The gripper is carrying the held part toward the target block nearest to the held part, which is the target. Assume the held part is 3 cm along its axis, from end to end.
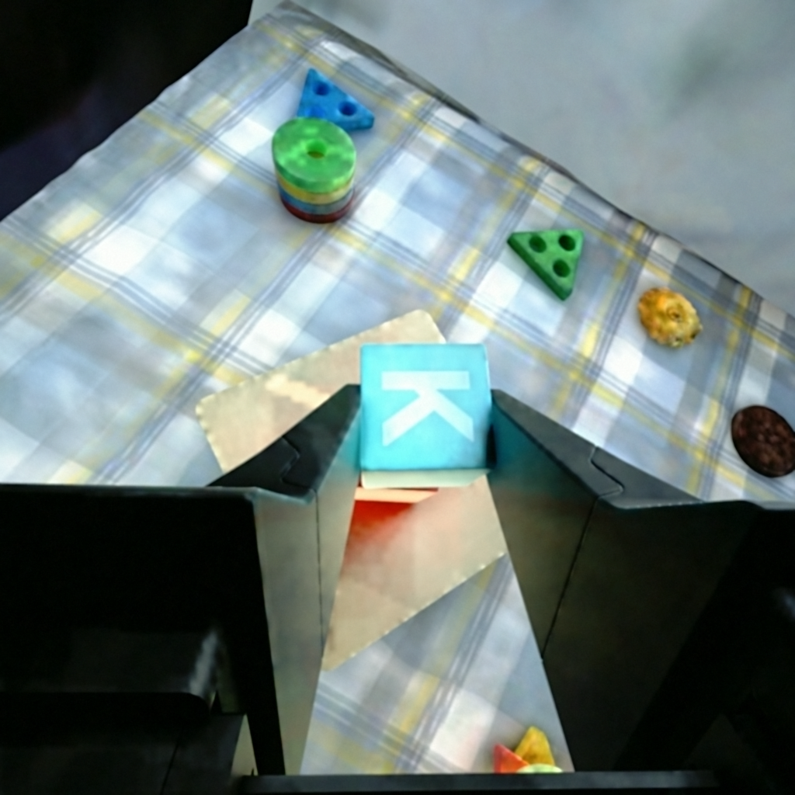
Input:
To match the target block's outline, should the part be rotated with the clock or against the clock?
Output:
with
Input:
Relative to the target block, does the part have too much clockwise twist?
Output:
No.
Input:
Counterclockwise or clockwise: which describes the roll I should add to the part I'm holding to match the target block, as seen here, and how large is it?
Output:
Clockwise, 3.0°.
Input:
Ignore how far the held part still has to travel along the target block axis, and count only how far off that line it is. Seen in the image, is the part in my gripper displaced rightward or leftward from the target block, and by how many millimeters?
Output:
Leftward, 1.3 mm
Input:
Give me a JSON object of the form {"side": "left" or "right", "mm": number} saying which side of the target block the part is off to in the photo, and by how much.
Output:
{"side": "left", "mm": 1.3}
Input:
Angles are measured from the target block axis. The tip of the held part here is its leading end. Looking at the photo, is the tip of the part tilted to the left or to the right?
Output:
To the right.
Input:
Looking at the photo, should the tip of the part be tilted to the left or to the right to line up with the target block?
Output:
To the left.
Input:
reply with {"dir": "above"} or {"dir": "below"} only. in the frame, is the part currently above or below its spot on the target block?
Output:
{"dir": "below"}
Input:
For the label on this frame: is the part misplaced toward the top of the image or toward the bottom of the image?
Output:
Bottom
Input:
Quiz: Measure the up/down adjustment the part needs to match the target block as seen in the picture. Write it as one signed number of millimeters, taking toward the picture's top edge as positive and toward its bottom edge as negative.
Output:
+3.3 mm
